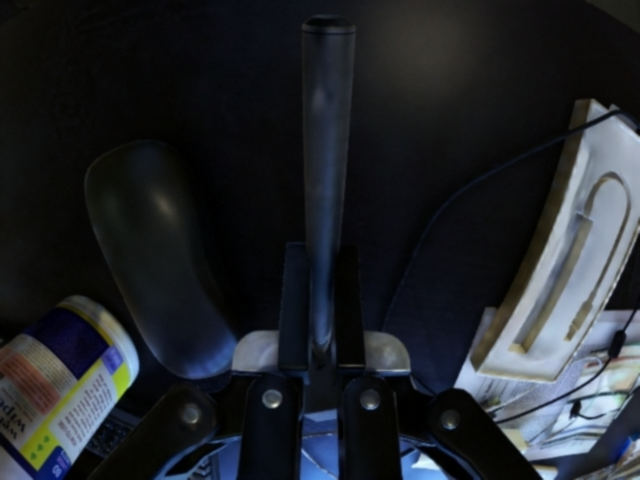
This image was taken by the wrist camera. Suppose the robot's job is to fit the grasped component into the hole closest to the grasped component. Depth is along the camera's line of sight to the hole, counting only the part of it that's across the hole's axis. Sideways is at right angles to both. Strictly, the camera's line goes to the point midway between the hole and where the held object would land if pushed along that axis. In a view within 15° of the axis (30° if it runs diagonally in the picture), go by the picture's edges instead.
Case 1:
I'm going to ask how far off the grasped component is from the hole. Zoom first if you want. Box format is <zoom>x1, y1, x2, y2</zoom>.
<zoom>270, 280, 370, 380</zoom>
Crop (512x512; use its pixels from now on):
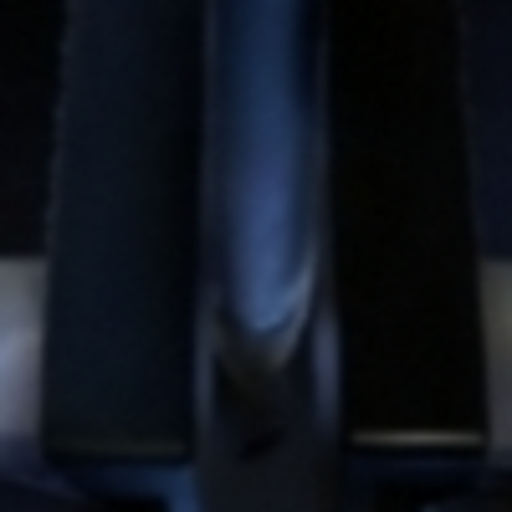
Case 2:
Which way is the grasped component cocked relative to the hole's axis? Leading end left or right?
Left
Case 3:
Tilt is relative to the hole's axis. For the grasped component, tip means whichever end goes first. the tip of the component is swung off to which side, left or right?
left
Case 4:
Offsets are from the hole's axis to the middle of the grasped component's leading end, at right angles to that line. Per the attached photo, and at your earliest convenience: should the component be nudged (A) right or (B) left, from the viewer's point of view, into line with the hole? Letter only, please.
B
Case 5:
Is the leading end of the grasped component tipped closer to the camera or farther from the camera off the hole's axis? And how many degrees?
0°
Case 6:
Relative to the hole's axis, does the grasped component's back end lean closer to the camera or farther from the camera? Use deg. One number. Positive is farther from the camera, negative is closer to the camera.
0
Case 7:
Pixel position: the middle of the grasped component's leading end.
(253, 371)
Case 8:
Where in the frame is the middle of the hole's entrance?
(234, 405)
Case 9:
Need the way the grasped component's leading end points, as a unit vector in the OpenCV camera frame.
[-0.01, 0.68, 0.74]
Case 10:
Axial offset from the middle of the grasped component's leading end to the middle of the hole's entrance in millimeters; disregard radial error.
2.8 mm
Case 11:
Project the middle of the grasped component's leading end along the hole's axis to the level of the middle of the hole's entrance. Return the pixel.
(258, 379)
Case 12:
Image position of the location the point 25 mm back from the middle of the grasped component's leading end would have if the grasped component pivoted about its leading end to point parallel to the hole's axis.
(206, 282)
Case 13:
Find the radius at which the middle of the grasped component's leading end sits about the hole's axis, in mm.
3.4
